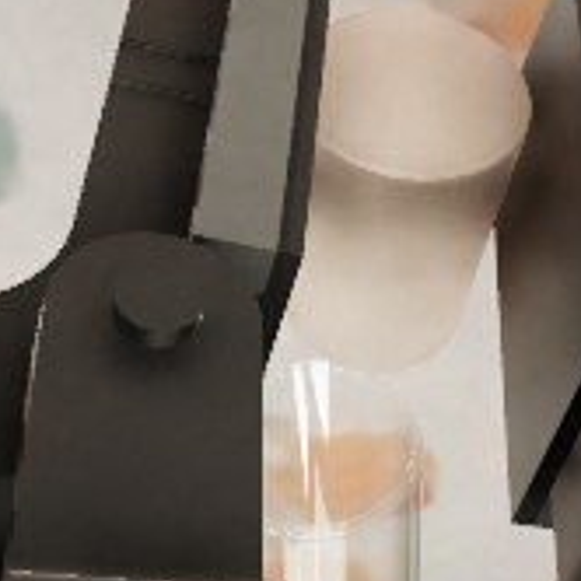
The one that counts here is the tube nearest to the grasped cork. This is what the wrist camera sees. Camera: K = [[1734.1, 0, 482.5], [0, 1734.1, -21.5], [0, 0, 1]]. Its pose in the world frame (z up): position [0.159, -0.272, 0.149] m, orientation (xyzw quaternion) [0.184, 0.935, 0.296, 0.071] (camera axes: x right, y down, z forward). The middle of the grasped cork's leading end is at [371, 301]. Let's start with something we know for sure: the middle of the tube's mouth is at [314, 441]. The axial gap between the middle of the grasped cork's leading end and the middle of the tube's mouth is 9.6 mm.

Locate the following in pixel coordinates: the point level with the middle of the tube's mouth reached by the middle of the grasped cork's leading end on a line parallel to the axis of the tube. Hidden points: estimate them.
[370, 375]
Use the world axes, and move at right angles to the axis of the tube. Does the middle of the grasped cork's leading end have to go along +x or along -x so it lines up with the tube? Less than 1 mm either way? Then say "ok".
+x
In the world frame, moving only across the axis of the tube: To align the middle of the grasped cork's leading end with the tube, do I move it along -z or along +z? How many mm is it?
+z, 8 mm
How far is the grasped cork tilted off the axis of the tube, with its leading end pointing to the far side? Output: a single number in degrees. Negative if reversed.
6
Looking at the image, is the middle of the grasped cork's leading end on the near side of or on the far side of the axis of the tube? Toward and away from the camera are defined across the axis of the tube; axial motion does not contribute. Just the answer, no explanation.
far side
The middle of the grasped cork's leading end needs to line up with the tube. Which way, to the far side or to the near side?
near side
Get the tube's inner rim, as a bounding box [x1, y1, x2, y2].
[214, 366, 411, 522]
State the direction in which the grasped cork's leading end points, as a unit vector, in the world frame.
[0.53, 0.84, -0.10]
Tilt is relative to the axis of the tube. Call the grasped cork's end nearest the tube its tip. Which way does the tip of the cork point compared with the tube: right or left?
Left
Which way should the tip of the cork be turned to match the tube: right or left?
Right
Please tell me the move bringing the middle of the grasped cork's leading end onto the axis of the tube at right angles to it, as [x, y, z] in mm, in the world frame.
[4.0, -1.9, 7.8]
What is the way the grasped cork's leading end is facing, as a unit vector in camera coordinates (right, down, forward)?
[-0.16, 0.74, 0.65]
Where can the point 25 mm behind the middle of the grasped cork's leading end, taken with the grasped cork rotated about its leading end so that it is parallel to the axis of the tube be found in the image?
[373, 82]
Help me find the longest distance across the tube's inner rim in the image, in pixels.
198 px
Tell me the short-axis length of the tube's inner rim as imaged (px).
155 px
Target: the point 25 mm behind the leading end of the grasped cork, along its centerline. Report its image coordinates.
[408, 105]
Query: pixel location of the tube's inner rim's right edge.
[412, 438]
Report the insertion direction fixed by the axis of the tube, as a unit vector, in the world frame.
[0.43, 0.91, 0.00]
